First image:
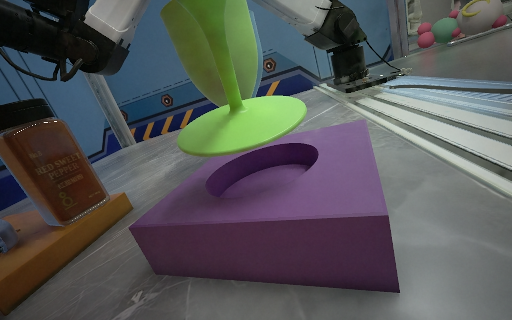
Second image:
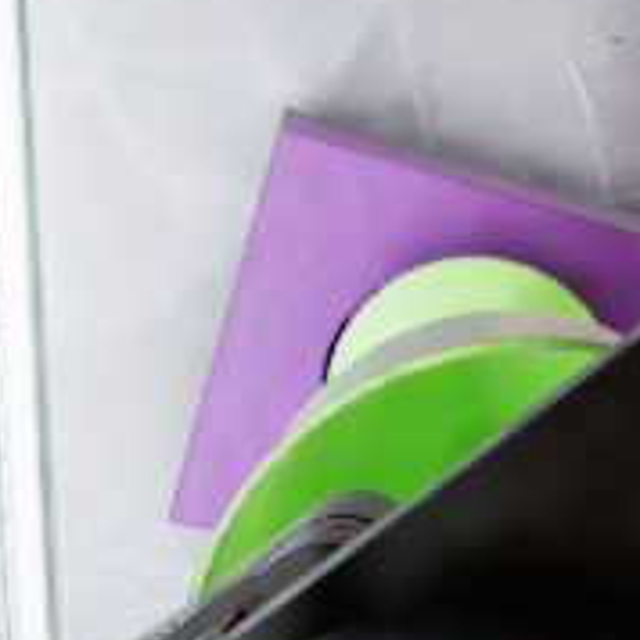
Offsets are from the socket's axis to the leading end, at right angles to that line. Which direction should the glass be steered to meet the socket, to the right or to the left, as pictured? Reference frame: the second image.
It should be steered to the left.
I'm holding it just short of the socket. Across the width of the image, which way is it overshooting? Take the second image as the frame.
To the right.
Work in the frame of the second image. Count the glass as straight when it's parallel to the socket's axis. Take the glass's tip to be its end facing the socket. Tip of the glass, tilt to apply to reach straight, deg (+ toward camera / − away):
11°
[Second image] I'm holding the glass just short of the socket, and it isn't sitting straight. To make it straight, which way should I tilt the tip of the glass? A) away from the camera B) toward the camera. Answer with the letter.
B
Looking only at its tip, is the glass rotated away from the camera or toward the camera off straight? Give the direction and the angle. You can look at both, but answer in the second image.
Away from the camera, 11°
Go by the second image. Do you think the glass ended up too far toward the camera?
Yes
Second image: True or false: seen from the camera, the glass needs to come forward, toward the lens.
False
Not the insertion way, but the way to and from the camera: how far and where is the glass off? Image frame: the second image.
8.9 mm too close to the camera
